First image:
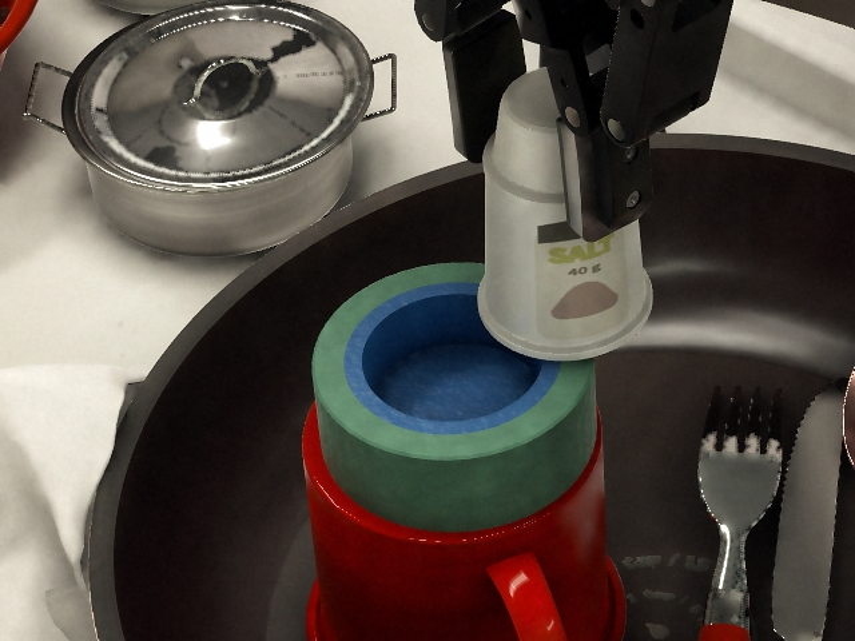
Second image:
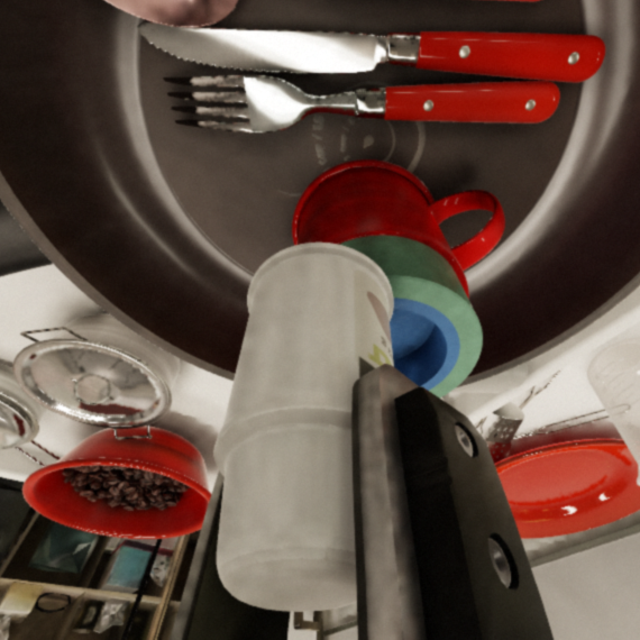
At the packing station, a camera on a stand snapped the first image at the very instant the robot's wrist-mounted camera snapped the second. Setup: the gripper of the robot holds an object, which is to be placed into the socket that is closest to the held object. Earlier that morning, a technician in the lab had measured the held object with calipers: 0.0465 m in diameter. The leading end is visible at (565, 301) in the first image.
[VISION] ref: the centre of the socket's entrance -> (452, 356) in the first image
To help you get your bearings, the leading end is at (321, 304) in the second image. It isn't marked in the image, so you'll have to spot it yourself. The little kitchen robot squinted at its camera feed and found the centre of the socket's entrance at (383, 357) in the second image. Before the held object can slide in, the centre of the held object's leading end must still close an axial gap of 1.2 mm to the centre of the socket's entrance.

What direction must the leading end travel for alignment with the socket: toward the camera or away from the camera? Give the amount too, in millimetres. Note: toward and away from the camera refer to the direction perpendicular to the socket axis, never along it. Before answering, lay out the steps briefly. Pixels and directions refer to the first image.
The first image: leading end at (565, 301), socket at (452, 356)
The second image: leading end at (321, 304), socket at (383, 357)
Let g be the gap along the axis, d the offset away from the first image's camera, and s the offset to the right in the first image
s ≈ 30.6 mm
In the first image it looks 12.3 mm out along the axis: 0.72 g + 0.7 d - 0.02 s = 12.3
In the second image it looks -17.5 mm across the axis (right is positive): -1.0 d - 0.01 s = -17.5
Solving: g = 1.2 mm, d = 17.2 mm
Final answer: 17.2 mm toward
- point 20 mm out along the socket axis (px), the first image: (448, 300)
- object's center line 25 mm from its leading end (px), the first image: (561, 231)
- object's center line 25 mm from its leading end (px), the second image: (317, 363)
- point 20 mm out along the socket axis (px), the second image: (389, 403)
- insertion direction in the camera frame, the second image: [-0.03, -0.58, 0.82]
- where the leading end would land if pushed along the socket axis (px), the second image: (321, 301)
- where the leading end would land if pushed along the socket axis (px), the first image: (565, 304)

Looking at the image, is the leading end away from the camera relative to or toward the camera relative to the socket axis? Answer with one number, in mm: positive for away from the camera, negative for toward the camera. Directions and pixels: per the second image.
-28.5

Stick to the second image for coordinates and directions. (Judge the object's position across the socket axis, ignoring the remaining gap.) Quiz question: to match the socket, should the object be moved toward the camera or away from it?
Away from it

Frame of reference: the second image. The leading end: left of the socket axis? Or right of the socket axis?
left

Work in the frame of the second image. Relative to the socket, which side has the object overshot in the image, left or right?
Left
